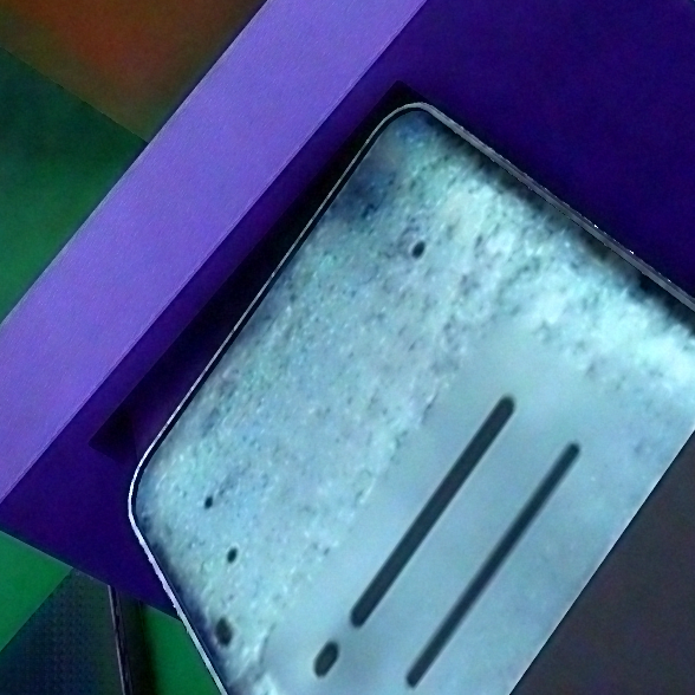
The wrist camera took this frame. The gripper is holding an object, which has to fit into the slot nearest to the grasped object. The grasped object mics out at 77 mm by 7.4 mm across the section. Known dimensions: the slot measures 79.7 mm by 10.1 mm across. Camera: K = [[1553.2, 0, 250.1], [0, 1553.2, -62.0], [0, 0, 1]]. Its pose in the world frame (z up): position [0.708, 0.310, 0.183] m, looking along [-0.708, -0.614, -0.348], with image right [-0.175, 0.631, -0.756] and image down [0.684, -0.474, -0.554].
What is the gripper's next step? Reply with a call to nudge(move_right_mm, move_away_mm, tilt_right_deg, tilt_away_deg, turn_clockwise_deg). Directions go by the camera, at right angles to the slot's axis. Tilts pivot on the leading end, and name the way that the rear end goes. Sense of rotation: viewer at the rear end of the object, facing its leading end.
nudge(-1.2, 2.3, -14, 0, -1)
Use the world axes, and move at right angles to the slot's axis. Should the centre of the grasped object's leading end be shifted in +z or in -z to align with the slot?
-z
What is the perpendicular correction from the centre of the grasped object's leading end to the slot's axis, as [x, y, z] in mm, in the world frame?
[1.1, -1.9, -1.2]
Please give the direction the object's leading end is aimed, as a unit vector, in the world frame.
[-0.74, -0.66, 0.14]
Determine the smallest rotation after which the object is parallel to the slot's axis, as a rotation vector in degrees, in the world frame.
[4, -7, -11]
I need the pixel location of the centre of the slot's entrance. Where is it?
(262, 281)
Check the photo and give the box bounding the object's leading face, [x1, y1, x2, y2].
[129, 107, 415, 486]
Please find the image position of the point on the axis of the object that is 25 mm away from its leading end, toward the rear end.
(348, 384)
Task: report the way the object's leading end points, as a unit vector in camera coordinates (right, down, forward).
[-0.39, -0.27, 0.88]
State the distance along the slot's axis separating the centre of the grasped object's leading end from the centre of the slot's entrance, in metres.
0.0090 m
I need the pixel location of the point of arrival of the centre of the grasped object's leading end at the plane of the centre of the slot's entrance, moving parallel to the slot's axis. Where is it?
(265, 268)
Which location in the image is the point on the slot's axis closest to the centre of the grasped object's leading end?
(272, 313)
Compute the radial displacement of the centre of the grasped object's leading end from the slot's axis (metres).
0.0025 m
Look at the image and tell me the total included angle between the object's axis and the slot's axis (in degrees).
14°
